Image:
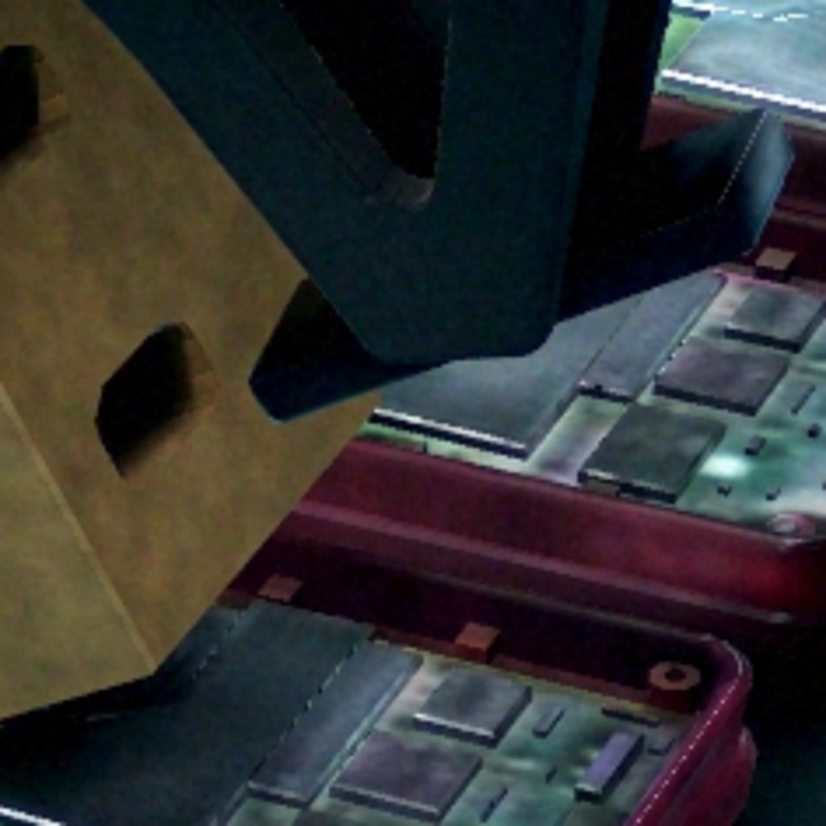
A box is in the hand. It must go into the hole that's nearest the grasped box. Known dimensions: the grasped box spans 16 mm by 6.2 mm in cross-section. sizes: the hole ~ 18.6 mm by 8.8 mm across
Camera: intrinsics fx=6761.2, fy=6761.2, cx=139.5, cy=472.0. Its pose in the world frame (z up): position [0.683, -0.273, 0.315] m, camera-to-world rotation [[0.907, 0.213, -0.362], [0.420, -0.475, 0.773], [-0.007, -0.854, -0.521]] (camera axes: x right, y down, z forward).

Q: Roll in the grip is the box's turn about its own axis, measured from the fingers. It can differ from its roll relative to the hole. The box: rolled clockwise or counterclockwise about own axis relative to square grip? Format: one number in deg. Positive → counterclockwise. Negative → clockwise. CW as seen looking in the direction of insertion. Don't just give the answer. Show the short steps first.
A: Across its leading end, its midline runs from [264, 328] to [298, 381]
Square in the fingers, that would run from [265, 326] to [297, 383]
So it's rolled about 7° counterclockwise
Answer: 7
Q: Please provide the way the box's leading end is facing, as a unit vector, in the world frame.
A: [-0.85, -0.07, -0.52]
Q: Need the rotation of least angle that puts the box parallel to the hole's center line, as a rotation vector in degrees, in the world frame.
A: [2, 1, -3]
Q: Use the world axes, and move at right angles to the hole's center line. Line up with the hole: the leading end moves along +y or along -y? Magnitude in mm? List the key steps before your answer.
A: Move down in the image ≈ 0.3 mm, along [0.48, -0.32, -0.82]
Move farther from the camera ≈ 0.2 mm, along [0.16, 0.95, -0.27]
y: 0.3 × -0.32 + 0.2 × 0.95 = 0.1 mm
Answer: +y, 0.1 mm
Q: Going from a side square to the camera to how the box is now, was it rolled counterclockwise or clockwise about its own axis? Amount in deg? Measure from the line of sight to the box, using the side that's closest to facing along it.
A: Counterclockwise, 24°
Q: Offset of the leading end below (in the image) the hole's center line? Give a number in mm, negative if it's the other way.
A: -0.3
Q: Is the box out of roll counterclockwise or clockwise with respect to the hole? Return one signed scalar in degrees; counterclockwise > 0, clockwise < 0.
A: 7
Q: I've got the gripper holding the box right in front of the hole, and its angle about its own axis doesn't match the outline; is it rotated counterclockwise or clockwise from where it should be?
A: It's rotated 7° counterclockwise from where it should be.
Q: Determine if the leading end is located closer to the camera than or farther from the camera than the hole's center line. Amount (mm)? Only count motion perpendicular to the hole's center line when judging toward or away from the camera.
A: Closer, 0.2 mm
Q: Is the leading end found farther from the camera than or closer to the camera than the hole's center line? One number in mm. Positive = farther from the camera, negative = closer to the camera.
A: -0.2
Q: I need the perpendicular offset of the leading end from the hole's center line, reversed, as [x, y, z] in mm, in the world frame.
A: [0.2, 0.1, -0.3]
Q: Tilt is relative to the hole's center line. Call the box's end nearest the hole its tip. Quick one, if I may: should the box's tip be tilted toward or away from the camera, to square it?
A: Away
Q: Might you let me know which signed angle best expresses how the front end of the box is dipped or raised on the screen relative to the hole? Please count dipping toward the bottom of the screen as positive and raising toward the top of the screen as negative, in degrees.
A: +2°
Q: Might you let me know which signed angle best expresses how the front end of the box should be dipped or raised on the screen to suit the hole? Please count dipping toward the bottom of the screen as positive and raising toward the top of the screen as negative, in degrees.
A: -2°
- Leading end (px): [281, 355]
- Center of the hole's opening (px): [156, 400]
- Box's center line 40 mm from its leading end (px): [700, 199]
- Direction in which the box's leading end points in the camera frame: [-0.80, 0.29, 0.52]
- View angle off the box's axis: 60°
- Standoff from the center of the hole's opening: 13.2 mm
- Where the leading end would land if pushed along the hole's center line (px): [153, 396]
